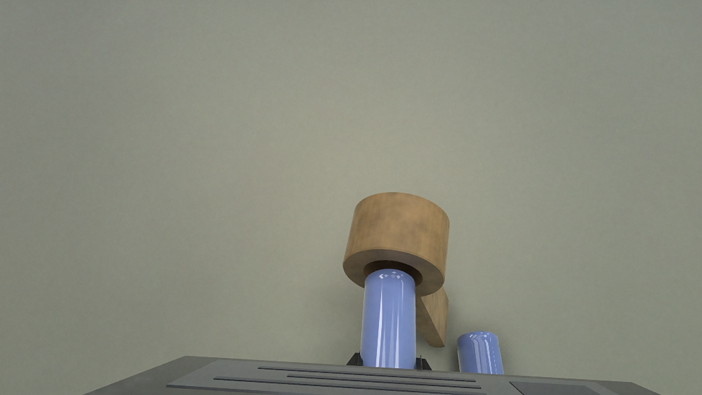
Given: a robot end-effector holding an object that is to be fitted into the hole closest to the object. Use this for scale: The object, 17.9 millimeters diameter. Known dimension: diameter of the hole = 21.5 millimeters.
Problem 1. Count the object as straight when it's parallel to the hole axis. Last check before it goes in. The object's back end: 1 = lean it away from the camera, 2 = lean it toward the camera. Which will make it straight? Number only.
1
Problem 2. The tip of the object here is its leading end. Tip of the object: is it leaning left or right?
Left.
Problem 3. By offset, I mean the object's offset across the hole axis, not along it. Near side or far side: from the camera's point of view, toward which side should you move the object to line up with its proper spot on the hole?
Near side
